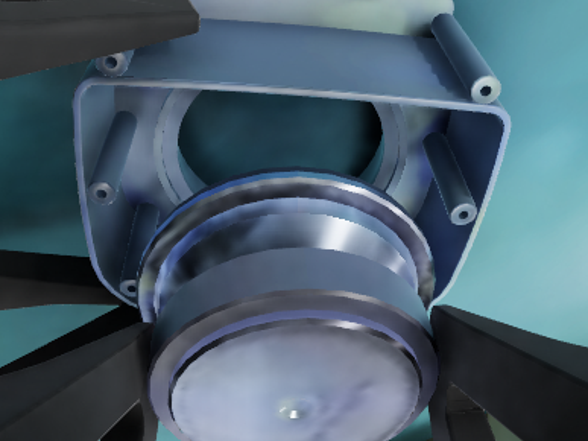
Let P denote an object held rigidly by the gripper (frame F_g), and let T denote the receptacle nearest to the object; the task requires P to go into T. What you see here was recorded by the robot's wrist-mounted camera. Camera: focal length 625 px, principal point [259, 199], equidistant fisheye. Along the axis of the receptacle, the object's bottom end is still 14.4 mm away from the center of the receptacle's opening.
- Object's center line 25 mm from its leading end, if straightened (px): [290, 406]
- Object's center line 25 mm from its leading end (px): [296, 402]
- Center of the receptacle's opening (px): [284, 224]
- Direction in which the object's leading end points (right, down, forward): [-0.03, -0.58, 0.81]
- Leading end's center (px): [285, 289]

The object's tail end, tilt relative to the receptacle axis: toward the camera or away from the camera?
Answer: Toward

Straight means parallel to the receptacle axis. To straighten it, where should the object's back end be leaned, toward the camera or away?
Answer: It should be leaned away from the camera.

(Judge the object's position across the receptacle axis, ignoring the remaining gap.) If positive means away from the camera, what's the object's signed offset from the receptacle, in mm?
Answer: +2.9 mm
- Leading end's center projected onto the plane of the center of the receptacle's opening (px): [283, 235]
